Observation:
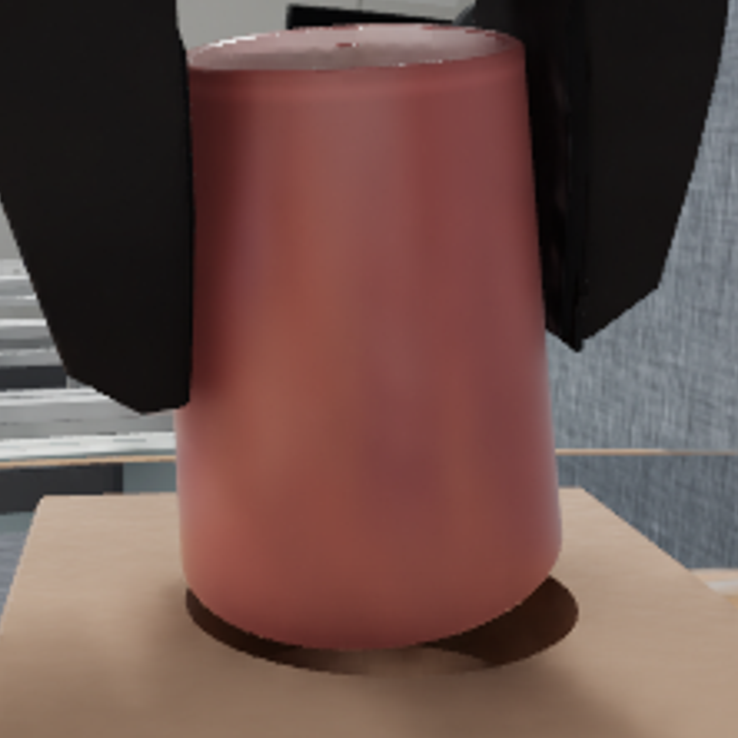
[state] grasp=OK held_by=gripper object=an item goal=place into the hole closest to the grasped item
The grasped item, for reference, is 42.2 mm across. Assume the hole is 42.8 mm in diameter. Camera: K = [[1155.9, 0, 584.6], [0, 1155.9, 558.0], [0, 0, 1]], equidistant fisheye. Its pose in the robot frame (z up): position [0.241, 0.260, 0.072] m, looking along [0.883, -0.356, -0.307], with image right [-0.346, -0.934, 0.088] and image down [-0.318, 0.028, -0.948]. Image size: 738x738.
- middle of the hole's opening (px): [382, 595]
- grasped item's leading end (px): [370, 535]
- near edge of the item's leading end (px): [371, 651]
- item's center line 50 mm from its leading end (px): [347, 74]
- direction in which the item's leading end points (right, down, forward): [-0.03, 0.84, 0.54]
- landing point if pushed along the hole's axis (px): [369, 584]
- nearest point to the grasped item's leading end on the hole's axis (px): [383, 545]
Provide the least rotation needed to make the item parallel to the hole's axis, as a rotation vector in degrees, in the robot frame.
[8, 13, 0]
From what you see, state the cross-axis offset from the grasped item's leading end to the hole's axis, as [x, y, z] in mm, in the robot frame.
[-3.7, -0.8, 0.0]
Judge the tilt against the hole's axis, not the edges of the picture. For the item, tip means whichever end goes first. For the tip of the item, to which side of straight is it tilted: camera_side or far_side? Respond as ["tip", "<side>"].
["tip", "far_side"]
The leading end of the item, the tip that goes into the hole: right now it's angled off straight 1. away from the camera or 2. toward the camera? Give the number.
1
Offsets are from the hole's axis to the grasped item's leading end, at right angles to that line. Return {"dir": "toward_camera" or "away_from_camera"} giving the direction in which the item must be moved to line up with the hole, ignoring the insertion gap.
{"dir": "toward_camera"}
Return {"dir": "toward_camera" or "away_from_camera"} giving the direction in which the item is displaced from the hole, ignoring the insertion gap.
{"dir": "away_from_camera"}
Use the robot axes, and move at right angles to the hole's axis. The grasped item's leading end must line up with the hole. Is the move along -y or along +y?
-y
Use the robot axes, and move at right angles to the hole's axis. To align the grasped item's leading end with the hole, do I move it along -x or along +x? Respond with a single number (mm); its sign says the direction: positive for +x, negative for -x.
-3.7
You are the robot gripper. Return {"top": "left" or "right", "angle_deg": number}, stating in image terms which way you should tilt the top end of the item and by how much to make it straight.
{"top": "right", "angle_deg": 5}
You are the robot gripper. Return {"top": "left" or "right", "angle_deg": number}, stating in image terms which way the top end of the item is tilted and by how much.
{"top": "left", "angle_deg": 5}
